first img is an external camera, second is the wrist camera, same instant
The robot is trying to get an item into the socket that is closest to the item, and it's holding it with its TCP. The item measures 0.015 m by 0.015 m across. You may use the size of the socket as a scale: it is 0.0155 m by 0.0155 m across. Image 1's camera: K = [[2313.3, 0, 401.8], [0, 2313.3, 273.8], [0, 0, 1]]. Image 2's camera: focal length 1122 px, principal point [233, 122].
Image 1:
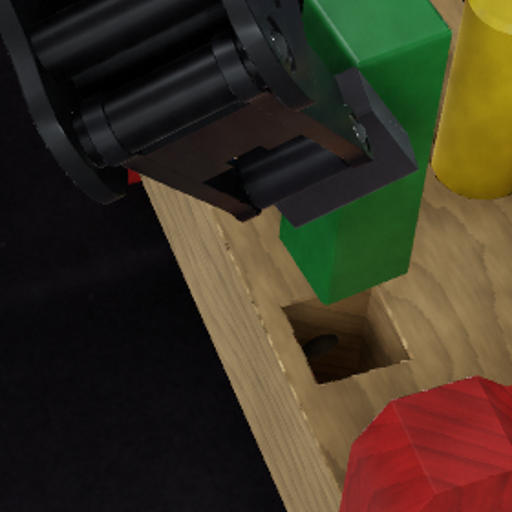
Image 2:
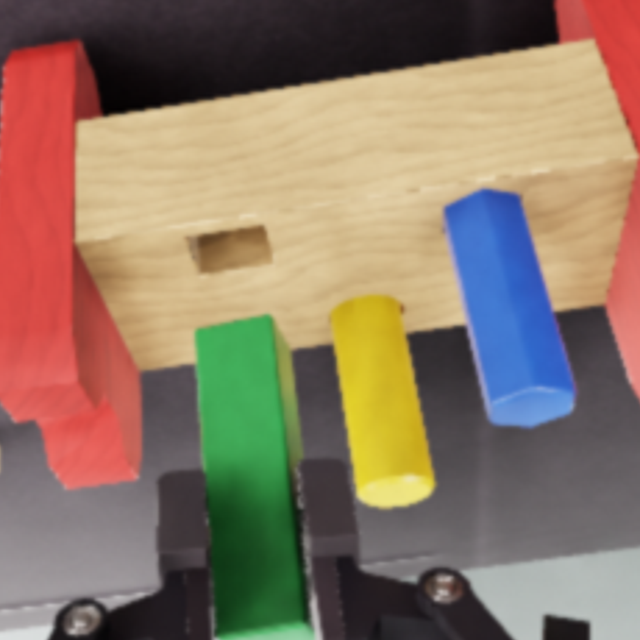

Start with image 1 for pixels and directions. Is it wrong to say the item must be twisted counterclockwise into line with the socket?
Yes
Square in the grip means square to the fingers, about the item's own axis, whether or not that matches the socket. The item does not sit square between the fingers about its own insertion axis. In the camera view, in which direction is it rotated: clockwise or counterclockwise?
Counterclockwise
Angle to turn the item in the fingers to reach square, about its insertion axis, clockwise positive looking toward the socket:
+14°
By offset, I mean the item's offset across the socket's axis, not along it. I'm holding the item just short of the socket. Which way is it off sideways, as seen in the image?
Left.
